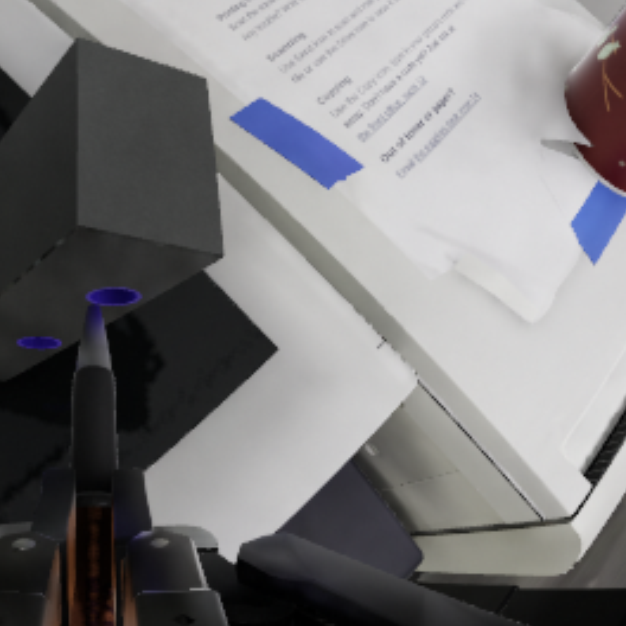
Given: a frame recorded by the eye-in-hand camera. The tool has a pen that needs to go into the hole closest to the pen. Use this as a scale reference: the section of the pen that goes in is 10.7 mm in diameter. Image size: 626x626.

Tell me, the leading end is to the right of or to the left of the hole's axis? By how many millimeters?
5.2 mm left
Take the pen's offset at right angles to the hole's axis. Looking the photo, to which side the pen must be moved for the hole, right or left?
Right
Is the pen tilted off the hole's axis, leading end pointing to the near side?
no
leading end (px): (93, 307)
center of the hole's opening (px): (113, 296)
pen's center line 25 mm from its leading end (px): (93, 395)
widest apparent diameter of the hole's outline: 47 px
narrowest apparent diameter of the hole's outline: 15 px
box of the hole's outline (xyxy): [90, 288, 137, 304]
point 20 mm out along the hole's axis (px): (114, 371)
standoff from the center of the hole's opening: 2.3 mm
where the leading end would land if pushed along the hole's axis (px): (93, 299)
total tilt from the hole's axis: 11.5°
